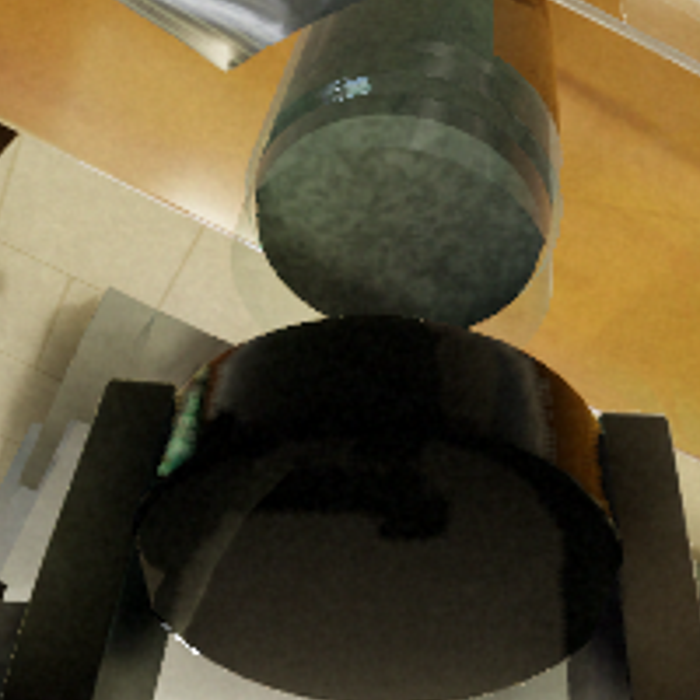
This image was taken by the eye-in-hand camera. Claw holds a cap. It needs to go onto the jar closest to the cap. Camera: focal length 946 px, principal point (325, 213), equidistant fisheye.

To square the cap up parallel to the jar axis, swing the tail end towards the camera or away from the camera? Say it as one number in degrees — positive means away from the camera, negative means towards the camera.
6
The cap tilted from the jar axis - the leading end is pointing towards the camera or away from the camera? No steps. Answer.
Away
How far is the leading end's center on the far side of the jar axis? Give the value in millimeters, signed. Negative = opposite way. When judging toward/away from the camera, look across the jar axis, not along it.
0
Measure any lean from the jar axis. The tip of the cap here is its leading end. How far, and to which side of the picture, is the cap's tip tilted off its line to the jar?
4° to the left
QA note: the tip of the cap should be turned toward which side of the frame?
Right
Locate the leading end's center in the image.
(380, 489)
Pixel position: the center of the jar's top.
(396, 236)
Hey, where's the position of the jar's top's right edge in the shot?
(539, 259)
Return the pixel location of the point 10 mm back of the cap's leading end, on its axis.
(375, 571)
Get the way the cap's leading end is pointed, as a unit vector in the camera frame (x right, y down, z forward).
[0.09, -0.54, 0.84]
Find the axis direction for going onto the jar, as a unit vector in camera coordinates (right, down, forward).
[0.17, -0.62, 0.77]
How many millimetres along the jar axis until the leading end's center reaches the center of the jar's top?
38 mm
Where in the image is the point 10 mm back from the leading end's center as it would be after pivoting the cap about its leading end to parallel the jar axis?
(366, 576)
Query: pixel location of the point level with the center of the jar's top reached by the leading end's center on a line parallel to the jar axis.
(419, 238)
